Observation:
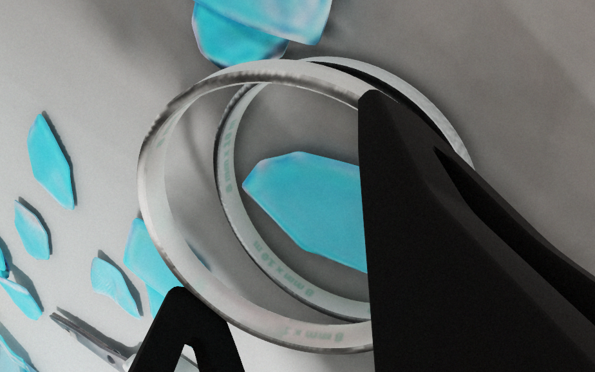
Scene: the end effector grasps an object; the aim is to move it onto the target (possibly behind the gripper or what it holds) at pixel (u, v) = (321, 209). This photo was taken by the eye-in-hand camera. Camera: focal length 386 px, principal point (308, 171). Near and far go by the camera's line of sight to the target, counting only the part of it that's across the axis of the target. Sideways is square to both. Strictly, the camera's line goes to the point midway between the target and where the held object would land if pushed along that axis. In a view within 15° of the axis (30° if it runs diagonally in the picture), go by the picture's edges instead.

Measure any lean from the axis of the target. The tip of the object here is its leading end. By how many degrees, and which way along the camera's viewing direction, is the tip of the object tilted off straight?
6° away from the camera
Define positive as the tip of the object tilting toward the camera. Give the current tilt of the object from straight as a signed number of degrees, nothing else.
-6
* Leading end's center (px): (293, 218)
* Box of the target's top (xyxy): [212, 62, 477, 325]
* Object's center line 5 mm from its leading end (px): (286, 230)
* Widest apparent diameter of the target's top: 297 px
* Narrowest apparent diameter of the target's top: 226 px
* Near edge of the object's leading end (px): (403, 106)
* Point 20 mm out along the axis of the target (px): (282, 247)
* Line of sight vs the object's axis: 41°
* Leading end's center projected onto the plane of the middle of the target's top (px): (312, 200)
